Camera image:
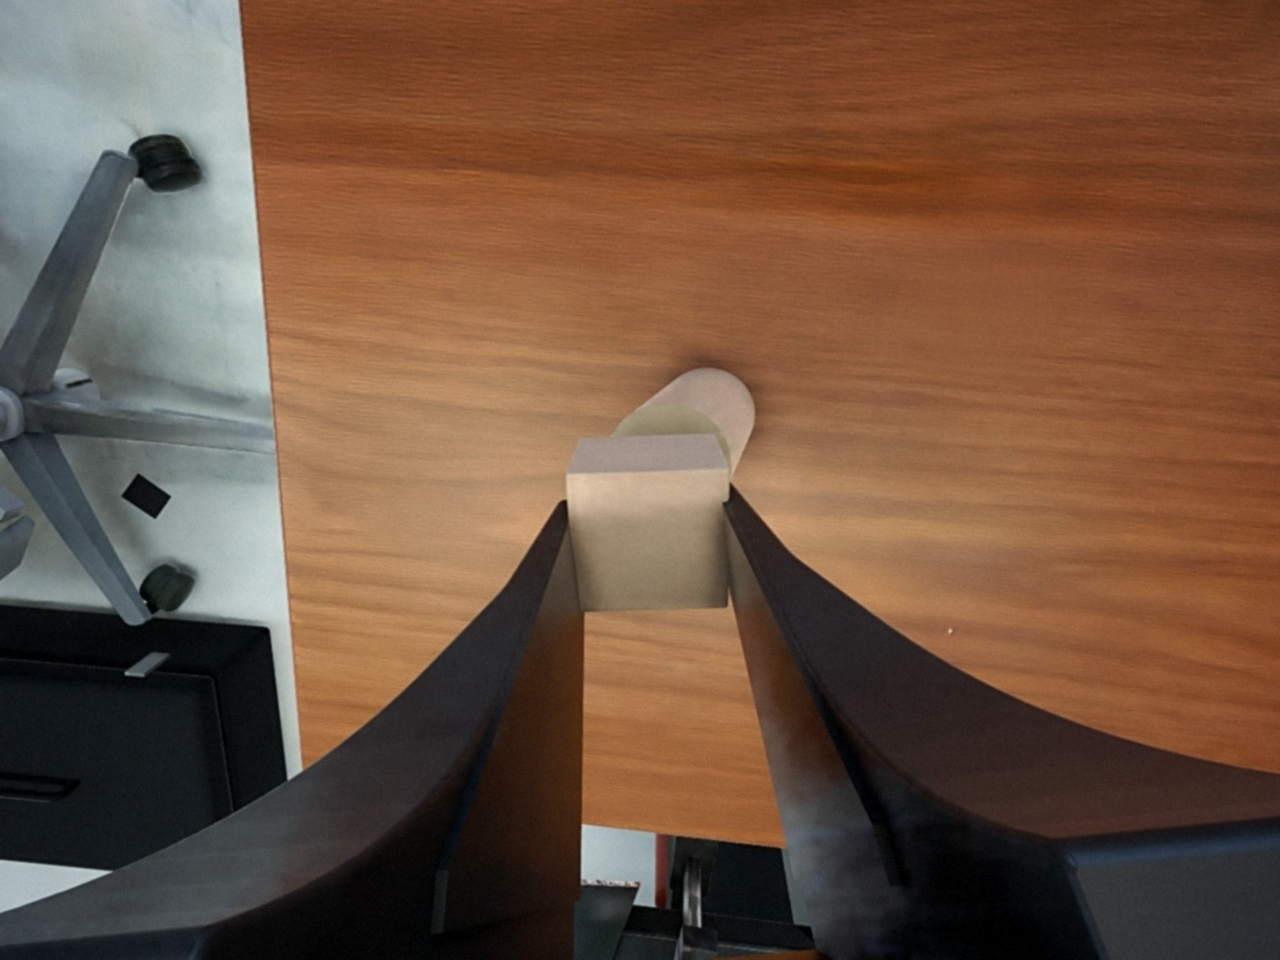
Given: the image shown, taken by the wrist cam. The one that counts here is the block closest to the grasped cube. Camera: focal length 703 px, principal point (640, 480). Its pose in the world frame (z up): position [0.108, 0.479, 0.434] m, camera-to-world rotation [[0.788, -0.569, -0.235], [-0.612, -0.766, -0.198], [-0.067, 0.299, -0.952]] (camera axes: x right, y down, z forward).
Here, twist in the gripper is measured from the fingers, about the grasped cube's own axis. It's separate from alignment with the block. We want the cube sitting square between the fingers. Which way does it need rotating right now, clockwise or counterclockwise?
It needs rotating counterclockwise, by 5.2°.
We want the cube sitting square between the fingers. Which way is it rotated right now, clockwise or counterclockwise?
Right now it's rotated clockwise, by 5.2°.
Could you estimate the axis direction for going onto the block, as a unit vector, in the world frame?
[0.00, 0.00, -1.00]
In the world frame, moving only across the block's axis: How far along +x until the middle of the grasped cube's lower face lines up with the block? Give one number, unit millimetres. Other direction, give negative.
4.8
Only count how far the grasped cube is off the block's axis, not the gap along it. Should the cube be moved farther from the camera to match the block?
No
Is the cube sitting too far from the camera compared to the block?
Yes
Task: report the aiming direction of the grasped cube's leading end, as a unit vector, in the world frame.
[-0.05, 0.04, -1.00]
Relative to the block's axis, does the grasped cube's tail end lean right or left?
right
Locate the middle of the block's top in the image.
(667, 466)
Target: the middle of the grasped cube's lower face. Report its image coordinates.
(648, 496)
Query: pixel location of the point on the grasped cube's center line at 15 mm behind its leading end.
(649, 519)
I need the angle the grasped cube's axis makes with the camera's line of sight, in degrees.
19.0
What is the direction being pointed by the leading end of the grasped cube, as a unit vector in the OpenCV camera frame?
[0.00, -0.30, 0.95]
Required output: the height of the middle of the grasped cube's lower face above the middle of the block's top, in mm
15.3
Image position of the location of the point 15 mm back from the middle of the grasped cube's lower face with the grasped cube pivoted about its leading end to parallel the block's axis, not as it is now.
(644, 519)
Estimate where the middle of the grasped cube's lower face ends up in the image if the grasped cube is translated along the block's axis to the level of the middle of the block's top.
(651, 476)
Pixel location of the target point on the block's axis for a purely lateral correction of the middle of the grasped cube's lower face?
(665, 485)
